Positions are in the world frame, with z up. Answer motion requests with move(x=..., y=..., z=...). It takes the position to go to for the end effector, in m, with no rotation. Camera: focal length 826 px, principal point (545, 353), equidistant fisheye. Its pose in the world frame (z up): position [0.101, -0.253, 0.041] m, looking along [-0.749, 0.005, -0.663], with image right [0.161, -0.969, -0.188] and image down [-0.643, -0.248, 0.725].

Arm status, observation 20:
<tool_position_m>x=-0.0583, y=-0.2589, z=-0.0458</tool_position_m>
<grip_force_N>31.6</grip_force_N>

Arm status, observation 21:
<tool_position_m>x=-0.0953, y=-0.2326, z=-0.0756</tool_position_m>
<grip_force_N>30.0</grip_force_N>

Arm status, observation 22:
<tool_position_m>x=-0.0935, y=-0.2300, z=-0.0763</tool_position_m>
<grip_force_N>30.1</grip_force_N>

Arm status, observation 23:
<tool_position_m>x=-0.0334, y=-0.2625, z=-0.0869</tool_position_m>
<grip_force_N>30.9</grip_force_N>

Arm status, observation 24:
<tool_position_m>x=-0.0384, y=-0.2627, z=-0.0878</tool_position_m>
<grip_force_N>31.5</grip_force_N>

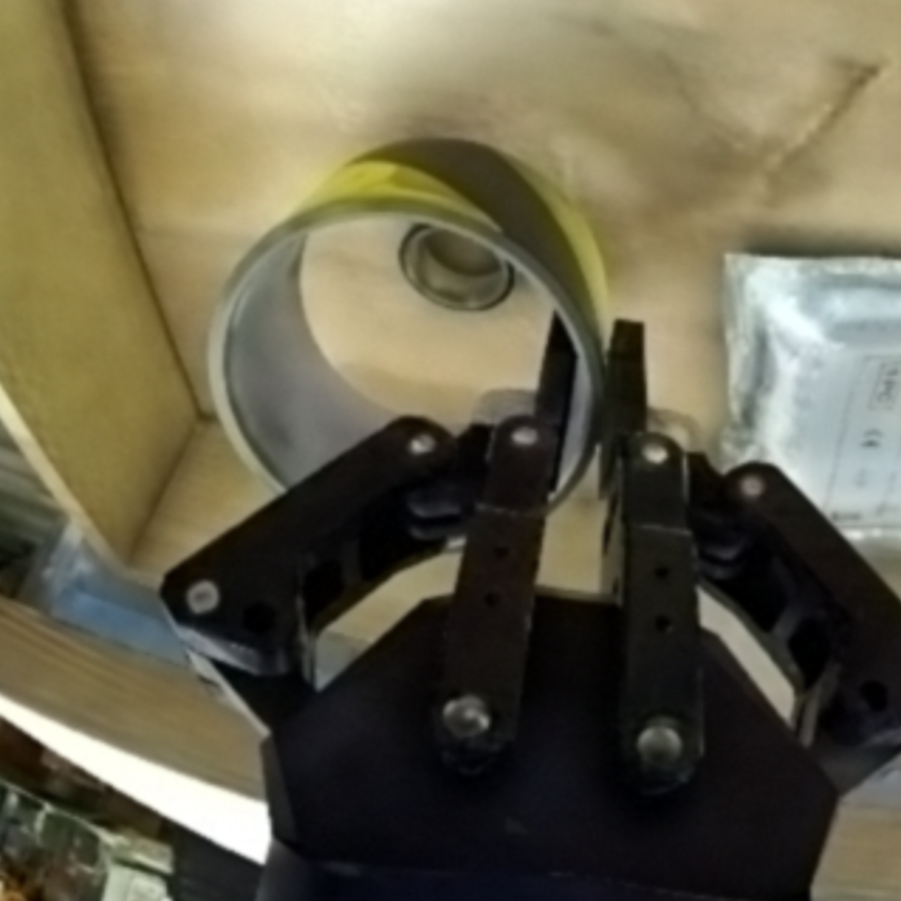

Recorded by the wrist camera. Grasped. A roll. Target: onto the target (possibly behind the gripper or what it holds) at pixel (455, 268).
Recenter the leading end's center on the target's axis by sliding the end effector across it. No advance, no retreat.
move(x=-0.0458, y=-0.2619, z=-0.0878)
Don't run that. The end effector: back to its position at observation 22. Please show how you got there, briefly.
Now at x=-0.0384, y=-0.2627, z=-0.0878
Move by x=-0.0551, y=0.0327, z=0.0115
x: -0.0384 - 0.0551 = -0.0935
y: -0.2627 + 0.0327 = -0.2300
z: -0.0878 + 0.0115 = -0.0763
Final answer: move(x=-0.0935, y=-0.2300, z=-0.0763)
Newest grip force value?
31.5 N
